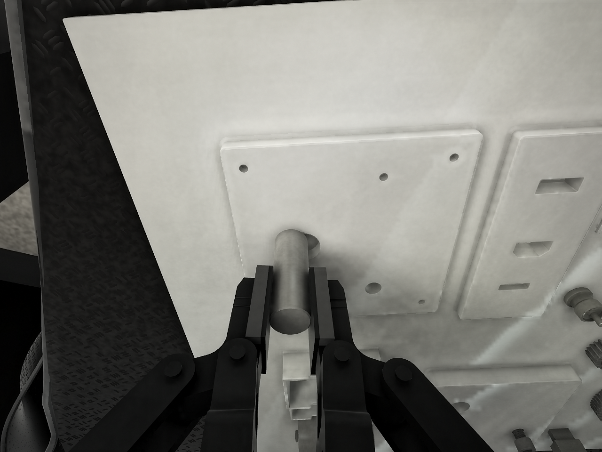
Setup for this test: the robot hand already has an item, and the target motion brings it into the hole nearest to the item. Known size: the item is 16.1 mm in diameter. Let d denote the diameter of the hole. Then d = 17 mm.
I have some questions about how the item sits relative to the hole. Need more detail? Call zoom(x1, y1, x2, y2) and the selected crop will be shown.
zoom(220, 190, 400, 370)
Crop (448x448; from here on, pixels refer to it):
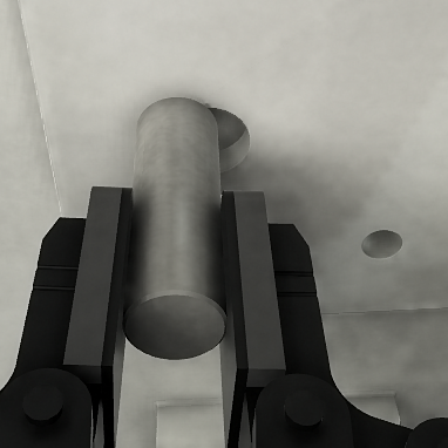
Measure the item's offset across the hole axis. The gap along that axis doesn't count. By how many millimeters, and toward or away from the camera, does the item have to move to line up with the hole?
4 mm away from the camera.
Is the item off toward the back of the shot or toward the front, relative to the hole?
Toward the front
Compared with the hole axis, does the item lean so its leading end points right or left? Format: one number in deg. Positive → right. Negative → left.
0
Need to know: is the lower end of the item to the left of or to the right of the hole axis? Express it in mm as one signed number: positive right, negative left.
-6
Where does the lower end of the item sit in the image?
x=177, y=128
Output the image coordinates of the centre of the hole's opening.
x=207, y=142
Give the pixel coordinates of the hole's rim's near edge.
x=207, y=108
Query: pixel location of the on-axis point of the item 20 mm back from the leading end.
x=176, y=196
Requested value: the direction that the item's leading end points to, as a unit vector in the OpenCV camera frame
[-0.02, -0.58, 0.82]
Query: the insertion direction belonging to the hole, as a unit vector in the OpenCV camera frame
[-0.02, -0.58, 0.81]
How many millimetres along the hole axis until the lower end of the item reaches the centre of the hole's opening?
1 mm
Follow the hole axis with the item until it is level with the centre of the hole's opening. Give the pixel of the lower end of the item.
x=177, y=125
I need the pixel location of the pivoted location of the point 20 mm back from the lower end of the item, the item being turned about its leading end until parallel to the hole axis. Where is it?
x=176, y=197
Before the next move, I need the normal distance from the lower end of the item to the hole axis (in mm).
7 mm
